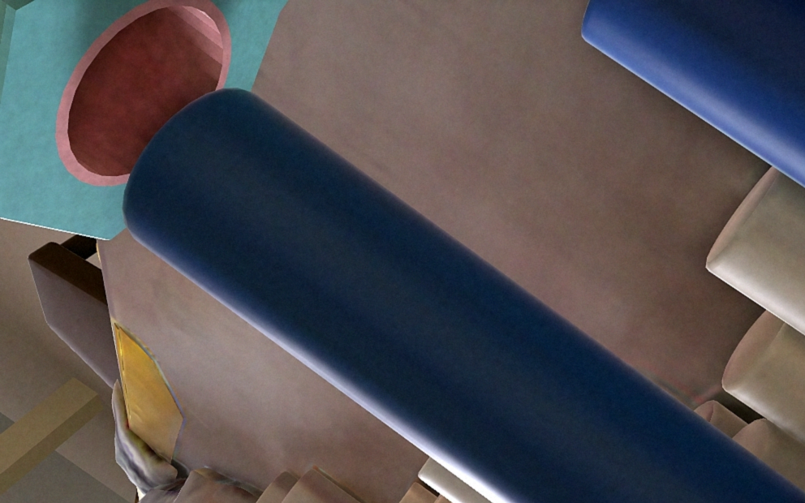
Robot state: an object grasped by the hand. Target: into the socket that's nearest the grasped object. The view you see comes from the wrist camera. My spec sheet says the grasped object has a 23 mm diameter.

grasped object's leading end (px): (194, 165)
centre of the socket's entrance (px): (152, 95)
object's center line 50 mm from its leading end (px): (522, 404)
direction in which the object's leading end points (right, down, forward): [-0.81, -0.59, 0.03]
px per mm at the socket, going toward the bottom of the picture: 8.2
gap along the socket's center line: 8.5 mm
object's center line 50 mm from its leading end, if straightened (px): (520, 404)
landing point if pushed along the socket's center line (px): (139, 124)

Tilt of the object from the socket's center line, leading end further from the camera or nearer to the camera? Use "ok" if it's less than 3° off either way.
ok

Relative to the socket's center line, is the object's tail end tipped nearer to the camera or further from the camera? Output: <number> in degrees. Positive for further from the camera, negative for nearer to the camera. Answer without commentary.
-2

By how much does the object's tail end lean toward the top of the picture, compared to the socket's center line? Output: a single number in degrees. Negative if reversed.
0

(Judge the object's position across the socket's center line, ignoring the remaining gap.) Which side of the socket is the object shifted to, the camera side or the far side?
The far side, 1.6 mm.
